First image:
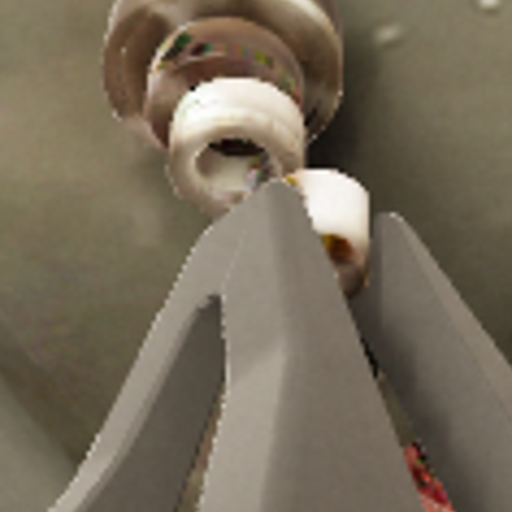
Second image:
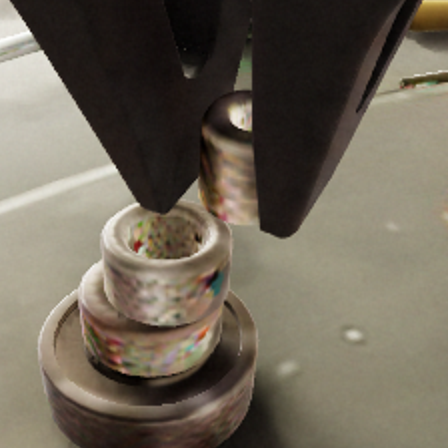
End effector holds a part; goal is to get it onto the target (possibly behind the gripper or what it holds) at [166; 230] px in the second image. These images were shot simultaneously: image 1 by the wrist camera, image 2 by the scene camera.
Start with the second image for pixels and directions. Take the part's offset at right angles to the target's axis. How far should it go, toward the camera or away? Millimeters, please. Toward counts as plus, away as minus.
+2.5 mm
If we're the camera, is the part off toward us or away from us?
away from us
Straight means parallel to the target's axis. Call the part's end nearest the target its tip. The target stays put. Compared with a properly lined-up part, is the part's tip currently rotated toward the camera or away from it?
The tip is rotated 10° away from the camera.
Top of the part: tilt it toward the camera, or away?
Away
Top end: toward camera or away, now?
toward
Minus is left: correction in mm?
-9.2 mm
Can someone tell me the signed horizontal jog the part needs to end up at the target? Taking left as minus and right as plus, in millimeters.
-9.2 mm
